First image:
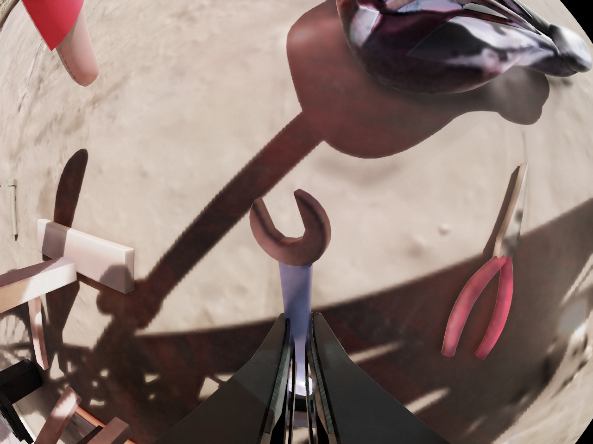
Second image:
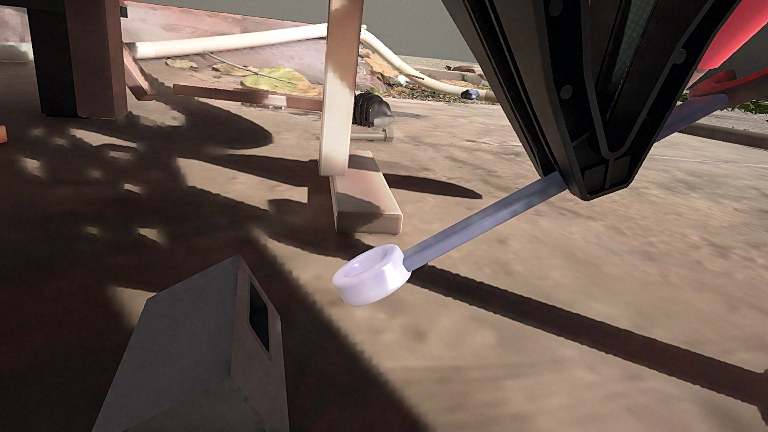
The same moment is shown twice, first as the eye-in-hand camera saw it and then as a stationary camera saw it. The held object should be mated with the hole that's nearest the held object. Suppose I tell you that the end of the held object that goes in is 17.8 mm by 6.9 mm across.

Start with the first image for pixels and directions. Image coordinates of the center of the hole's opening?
[299, 404]

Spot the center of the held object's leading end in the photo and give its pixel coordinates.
[299, 389]

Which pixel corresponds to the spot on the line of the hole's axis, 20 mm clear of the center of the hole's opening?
[299, 395]

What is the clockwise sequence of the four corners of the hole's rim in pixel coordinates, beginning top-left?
[285, 397], [315, 400], [314, 412], [282, 409]

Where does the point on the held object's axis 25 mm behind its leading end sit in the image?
[298, 373]

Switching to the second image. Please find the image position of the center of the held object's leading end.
[337, 292]

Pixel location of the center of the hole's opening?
[259, 314]

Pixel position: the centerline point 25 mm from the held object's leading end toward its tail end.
[432, 242]

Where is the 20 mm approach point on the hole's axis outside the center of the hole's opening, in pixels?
[339, 274]

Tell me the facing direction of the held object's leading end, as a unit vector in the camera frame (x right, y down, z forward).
[-0.88, 0.46, -0.07]

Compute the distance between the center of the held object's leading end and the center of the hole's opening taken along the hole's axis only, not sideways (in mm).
17.6

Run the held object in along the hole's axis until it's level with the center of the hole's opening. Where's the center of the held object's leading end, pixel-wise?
[268, 327]

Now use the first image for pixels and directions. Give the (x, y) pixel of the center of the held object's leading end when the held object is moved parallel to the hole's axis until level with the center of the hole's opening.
[299, 398]

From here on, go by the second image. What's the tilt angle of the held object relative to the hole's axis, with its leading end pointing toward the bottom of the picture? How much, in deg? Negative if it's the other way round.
1

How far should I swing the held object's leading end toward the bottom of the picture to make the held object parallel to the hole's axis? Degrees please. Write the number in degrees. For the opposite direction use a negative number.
-1

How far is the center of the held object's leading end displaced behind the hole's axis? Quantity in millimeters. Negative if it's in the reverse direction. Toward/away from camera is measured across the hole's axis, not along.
2.7

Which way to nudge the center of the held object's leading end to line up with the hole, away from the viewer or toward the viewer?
toward

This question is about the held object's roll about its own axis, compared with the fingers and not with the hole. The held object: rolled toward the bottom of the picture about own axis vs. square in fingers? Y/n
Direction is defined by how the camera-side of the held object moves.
no

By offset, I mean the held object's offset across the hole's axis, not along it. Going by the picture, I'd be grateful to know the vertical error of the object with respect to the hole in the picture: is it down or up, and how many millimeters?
Down, 3.6 mm

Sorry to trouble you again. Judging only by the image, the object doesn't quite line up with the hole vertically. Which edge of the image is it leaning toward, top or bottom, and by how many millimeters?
Bottom, 3.6 mm

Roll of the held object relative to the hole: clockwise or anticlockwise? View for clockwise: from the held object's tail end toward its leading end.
clockwise

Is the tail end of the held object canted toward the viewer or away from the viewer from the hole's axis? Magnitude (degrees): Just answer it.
0°

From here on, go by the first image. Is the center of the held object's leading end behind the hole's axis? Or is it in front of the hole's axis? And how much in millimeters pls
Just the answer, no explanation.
4.5 mm behind

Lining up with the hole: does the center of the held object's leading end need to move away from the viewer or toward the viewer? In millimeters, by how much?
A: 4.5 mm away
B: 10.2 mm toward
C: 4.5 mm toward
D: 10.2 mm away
C
